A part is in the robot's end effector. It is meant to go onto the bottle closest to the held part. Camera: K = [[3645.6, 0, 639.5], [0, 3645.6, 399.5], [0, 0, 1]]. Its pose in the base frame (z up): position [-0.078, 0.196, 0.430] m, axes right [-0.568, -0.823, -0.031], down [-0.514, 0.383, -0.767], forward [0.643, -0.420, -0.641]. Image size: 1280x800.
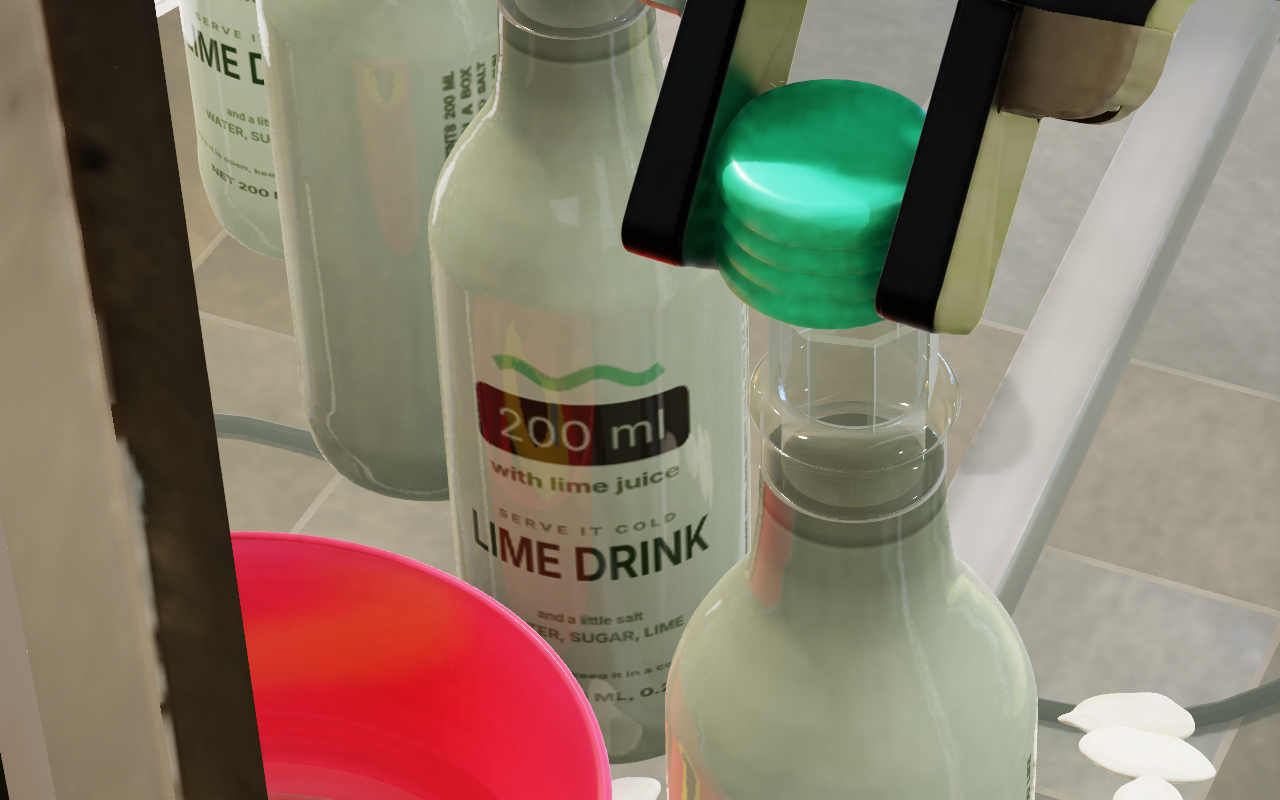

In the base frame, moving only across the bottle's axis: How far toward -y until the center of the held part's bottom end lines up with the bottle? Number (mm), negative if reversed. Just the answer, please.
8.5
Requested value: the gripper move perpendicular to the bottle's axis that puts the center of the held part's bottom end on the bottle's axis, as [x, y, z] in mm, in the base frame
[6.4, -8.5, 0.0]
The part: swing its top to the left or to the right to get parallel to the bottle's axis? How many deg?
Left, 1°
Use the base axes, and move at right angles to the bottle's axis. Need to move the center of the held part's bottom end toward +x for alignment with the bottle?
Yes
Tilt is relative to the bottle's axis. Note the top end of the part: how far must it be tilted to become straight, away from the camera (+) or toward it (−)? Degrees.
2°
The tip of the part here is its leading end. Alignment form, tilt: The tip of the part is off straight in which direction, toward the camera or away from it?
The tip is off straight by 2° away from the camera.
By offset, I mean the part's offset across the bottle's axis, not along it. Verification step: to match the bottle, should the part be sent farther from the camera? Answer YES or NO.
YES
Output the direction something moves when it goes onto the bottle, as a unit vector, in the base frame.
[0.00, 0.00, -1.00]
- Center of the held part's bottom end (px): (829, 259)
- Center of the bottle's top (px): (854, 293)
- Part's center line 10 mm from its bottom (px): (830, 190)
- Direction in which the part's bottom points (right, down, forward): [0.02, 0.74, 0.67]
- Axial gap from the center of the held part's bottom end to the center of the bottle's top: 13.0 mm
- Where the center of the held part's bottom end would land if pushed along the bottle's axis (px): (829, 348)
